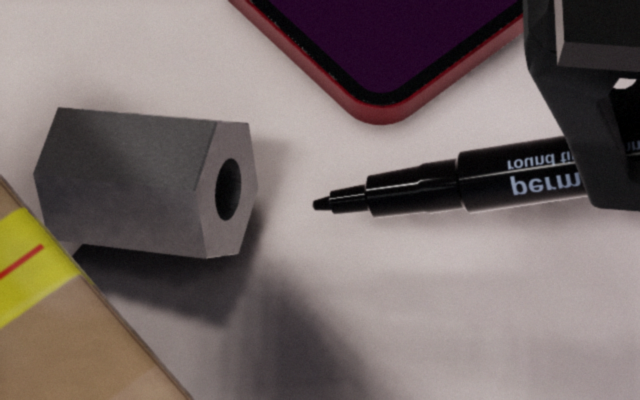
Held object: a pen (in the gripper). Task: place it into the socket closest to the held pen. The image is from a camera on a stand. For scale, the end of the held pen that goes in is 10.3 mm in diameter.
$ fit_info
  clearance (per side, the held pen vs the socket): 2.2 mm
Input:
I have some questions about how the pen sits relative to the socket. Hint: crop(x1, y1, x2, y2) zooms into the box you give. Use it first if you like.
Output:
crop(180, 0, 510, 330)
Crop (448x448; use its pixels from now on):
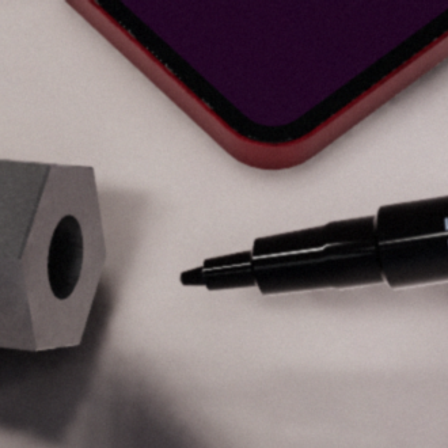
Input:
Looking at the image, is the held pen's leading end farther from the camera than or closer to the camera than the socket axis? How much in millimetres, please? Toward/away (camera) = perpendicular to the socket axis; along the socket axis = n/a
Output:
3.1 mm farther
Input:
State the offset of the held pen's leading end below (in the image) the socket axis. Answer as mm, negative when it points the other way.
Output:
1.8
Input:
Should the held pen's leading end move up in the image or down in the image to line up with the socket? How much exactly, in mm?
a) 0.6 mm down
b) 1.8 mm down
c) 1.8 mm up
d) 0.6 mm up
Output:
c
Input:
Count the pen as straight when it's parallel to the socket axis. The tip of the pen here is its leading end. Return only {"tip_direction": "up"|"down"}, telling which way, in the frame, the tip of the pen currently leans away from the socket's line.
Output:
{"tip_direction": "down"}
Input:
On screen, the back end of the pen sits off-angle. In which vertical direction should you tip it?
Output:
Down
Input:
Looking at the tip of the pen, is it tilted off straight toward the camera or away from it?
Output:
Toward
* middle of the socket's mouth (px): [65, 257]
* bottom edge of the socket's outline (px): [61, 299]
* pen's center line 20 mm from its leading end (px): [289, 262]
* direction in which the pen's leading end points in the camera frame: [-0.95, 0.15, 0.28]
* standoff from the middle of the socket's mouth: 19.9 mm
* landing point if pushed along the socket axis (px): [71, 268]
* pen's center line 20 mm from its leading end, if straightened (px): [288, 291]
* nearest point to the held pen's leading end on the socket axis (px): [172, 268]
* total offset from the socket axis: 3.6 mm
